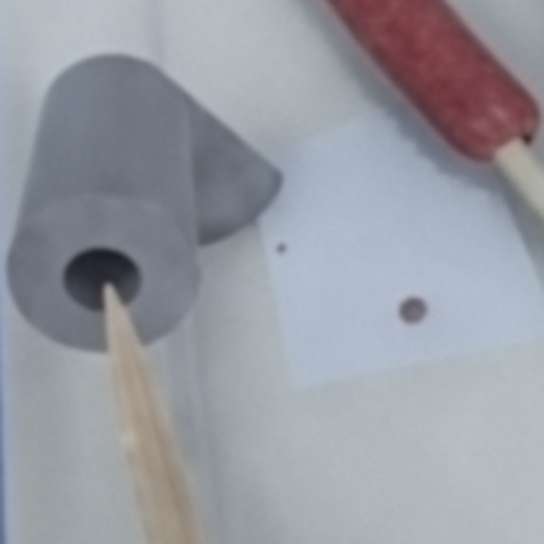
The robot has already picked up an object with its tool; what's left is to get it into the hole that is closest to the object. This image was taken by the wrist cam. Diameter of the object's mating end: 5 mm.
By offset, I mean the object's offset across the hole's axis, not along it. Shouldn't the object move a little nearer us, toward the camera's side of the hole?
No
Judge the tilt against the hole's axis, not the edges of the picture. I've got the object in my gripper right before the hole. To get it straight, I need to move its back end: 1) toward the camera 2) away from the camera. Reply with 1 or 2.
1
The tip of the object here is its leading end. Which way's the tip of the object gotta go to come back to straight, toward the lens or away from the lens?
Away
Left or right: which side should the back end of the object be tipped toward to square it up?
Left
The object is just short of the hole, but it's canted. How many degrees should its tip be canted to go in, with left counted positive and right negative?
-12°
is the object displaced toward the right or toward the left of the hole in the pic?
toward the right
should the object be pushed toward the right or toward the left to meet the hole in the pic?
toward the left
